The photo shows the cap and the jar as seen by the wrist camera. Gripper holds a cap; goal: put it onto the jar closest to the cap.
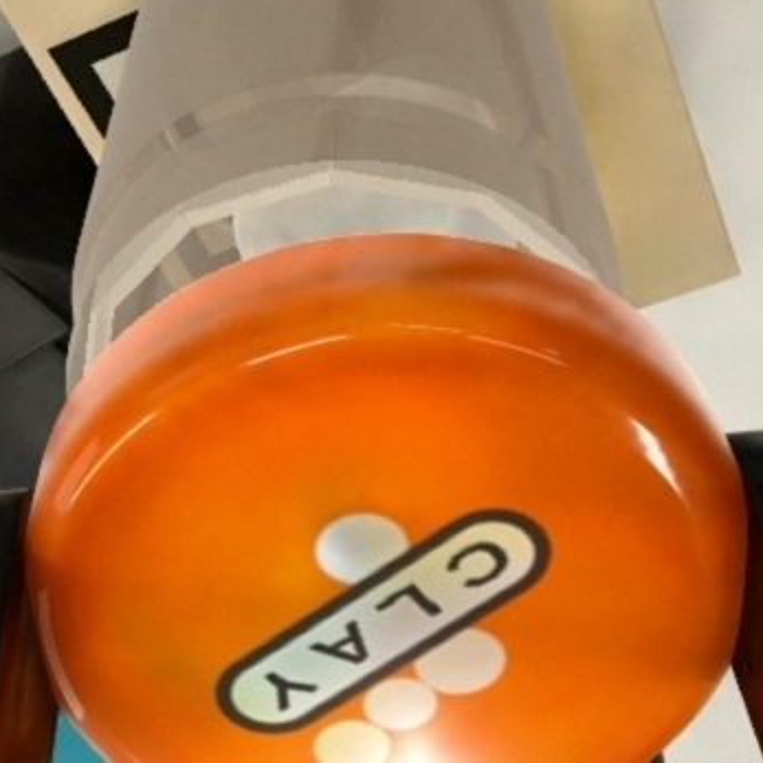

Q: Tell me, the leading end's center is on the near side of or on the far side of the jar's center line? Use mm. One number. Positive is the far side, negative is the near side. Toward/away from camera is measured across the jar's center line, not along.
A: -2
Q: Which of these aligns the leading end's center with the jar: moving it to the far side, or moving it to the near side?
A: far side
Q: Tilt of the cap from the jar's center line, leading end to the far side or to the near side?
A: far side
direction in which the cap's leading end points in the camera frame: [-0.04, -0.53, 0.85]
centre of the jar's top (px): (352, 406)
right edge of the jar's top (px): (624, 399)
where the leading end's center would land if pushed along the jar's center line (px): (379, 390)
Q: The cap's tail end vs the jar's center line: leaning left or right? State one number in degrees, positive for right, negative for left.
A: 1.5
